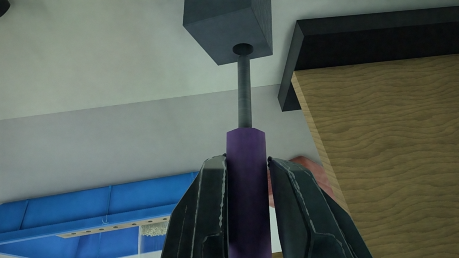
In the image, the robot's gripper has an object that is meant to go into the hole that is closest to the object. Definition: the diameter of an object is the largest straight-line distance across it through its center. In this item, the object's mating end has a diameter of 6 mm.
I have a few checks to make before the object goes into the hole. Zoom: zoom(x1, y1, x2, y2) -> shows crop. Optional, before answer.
zoom(180, 20, 280, 120)
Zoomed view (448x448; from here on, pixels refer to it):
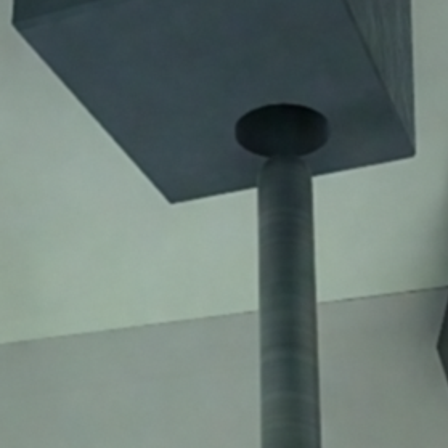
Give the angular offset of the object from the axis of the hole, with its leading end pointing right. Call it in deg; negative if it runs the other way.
-1
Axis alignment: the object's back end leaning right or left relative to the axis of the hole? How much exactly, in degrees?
1° right
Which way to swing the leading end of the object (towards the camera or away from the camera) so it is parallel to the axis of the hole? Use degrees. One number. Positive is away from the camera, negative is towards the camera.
-8
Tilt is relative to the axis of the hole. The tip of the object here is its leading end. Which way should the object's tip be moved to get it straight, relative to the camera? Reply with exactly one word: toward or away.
toward
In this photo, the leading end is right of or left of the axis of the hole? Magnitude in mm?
0 mm
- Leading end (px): [284, 159]
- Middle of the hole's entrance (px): [282, 132]
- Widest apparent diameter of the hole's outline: 97 px
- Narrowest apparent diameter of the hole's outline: 54 px
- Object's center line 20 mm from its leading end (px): [287, 316]
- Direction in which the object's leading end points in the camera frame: [0.00, -0.92, 0.40]
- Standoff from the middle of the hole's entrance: 3 mm
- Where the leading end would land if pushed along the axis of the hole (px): [284, 133]
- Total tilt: 8°
